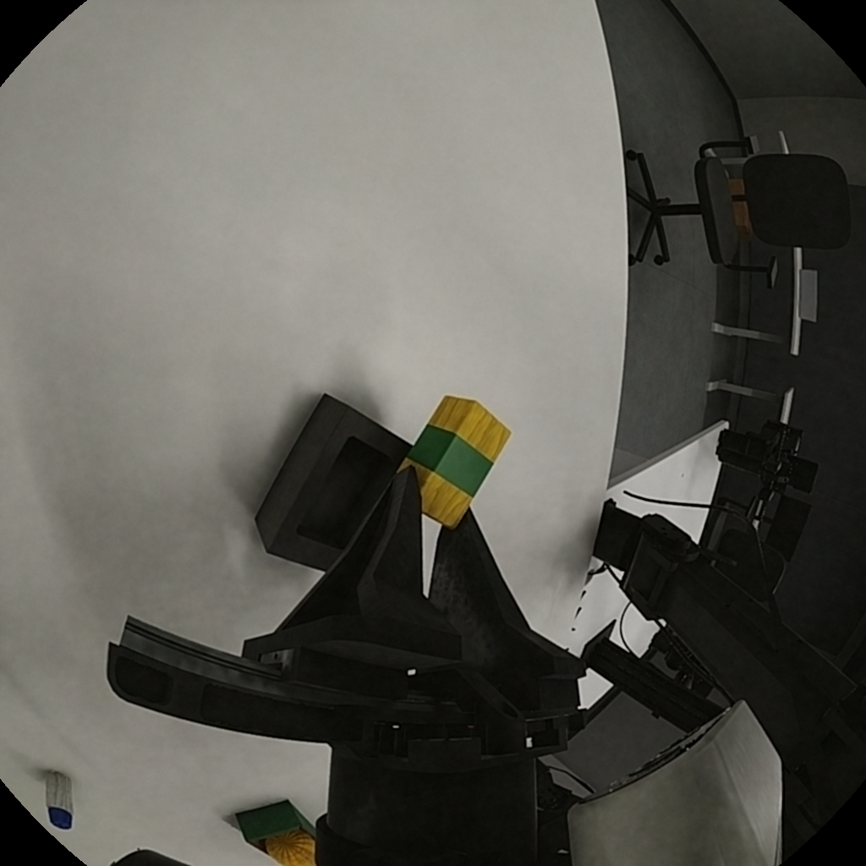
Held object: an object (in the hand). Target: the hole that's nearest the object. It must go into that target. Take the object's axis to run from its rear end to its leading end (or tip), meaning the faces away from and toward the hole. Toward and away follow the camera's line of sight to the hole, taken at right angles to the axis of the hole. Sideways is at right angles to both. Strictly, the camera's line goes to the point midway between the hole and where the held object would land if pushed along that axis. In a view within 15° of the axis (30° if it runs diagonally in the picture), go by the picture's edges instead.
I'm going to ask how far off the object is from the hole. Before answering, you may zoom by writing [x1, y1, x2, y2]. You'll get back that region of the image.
[200, 290, 610, 700]
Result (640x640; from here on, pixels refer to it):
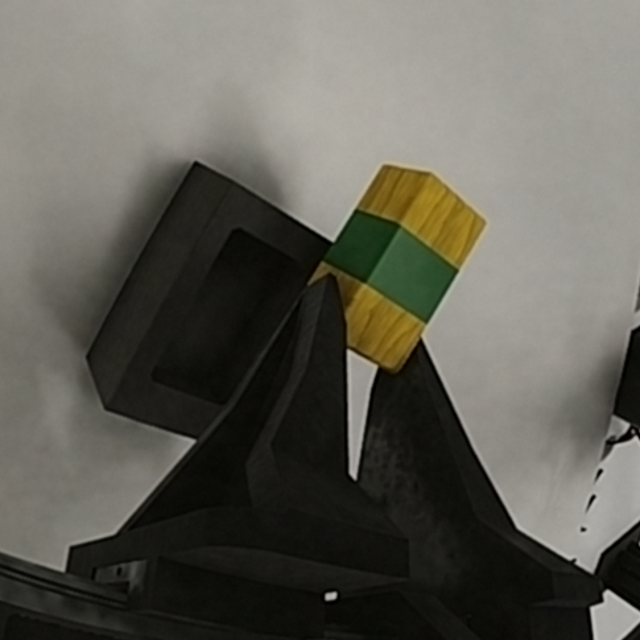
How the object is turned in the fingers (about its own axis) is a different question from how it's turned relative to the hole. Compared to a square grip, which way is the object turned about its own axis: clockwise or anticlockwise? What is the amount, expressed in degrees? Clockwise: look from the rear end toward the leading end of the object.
0°
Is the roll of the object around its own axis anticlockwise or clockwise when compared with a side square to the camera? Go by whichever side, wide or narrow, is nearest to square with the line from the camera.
clockwise
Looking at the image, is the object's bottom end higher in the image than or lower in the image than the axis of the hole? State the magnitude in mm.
36.4 mm higher
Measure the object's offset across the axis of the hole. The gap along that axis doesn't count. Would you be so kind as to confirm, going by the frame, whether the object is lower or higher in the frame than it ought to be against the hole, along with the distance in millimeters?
Higher, 36.4 mm
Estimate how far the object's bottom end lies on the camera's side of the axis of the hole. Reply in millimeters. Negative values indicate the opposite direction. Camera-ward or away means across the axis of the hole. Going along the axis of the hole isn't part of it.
-16.4
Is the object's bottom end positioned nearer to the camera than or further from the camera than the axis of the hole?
further
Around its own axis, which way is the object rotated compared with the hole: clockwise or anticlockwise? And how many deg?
3° clockwise
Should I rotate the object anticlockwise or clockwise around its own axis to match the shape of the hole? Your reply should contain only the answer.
anticlockwise
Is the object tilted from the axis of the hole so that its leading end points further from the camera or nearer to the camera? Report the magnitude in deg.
6° further
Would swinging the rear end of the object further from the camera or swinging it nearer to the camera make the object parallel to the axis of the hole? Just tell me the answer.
further
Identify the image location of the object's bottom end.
[368, 256]
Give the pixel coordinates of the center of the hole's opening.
[229, 322]
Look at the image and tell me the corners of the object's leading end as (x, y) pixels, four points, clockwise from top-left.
[381, 160], [440, 209], [356, 347], [288, 308]
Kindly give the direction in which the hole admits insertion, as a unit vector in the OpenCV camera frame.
[-0.55, -0.25, 0.80]
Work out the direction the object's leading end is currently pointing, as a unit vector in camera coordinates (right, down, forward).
[-0.50, -0.18, 0.85]
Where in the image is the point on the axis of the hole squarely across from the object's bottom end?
[245, 339]
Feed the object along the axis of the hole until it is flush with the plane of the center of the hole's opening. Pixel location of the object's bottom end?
[346, 245]
